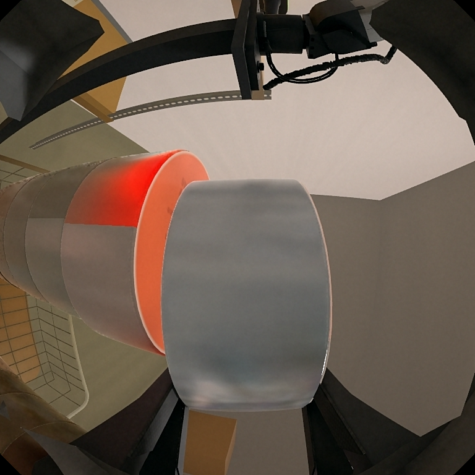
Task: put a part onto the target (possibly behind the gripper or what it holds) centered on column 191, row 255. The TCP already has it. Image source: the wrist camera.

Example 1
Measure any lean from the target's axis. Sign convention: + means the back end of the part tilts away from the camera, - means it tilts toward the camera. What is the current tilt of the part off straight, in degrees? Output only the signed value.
+6
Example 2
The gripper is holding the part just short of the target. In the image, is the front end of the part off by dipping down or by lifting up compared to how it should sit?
down
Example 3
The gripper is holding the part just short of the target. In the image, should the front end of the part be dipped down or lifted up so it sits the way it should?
up
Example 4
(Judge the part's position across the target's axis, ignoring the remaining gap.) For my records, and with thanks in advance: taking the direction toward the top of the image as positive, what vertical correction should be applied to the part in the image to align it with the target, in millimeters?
+23.7 mm
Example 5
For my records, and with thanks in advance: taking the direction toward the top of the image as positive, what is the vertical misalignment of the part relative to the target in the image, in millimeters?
-23.7 mm
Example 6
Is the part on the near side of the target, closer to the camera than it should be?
Yes
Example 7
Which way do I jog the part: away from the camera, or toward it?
away
